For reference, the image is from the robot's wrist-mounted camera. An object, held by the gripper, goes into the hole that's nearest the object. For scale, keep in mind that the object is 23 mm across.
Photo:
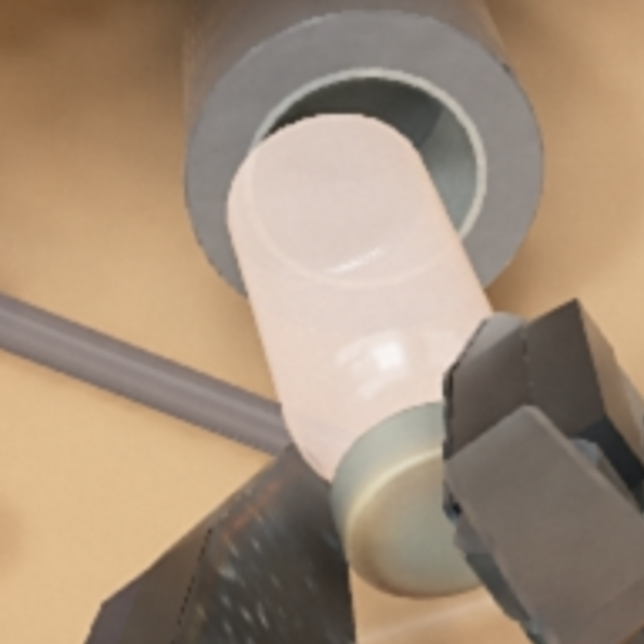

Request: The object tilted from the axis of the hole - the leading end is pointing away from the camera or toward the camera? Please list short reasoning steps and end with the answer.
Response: If it were straight, the object would be seen about 27° from end-on
It's seen about 38° from end-on
Its rear end leans 38 - 27 = 11° away from the camera, so its leading end points toward the camera
Answer: Toward
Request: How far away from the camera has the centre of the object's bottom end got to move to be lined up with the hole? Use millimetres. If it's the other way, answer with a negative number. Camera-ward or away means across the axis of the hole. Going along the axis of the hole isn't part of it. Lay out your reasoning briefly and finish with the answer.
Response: Leading end at [324, 192], hole at [364, 181]
Gap along the axis ≈ 4.0 mm
Pushed straight in, it lands at [321, 177]
Its miss has a component of 12.9 px toward the camera
Scale that way ≈ 7.75 px/mm
Offset = 12.9 / 7.75 = 1.7 mm
Answer: 1.7
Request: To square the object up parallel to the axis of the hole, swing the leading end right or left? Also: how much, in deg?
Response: 7° right
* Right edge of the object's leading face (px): [421, 166]
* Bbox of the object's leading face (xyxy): [225, 108, 421, 271]
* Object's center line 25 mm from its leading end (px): [378, 335]
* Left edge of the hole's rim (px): [254, 203]
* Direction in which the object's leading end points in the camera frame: [-0.18, -0.57, 0.80]
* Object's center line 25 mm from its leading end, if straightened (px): [342, 302]
